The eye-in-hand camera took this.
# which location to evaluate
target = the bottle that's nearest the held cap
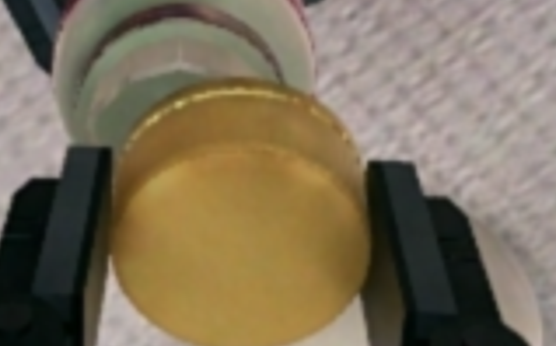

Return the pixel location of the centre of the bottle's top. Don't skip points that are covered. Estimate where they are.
(180, 159)
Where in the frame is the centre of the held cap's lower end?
(239, 181)
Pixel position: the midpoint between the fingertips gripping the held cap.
(237, 224)
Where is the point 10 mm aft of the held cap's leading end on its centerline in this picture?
(239, 222)
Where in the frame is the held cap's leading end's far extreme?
(239, 277)
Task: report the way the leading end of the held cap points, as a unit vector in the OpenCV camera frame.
[0.03, -0.42, 0.91]
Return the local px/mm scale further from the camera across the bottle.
5.5
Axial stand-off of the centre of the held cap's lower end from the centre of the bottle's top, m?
0.0085 m
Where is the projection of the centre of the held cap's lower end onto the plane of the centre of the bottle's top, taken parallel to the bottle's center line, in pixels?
(237, 158)
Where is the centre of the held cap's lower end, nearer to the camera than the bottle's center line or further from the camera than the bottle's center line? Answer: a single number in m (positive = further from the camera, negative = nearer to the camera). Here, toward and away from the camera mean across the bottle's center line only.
0.0000
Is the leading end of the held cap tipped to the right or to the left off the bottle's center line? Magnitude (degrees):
1 degree right
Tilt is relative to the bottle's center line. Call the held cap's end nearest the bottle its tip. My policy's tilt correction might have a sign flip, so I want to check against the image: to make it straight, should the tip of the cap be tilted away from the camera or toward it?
The tip should be tilted away from the camera.
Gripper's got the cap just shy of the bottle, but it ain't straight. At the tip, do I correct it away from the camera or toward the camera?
Away
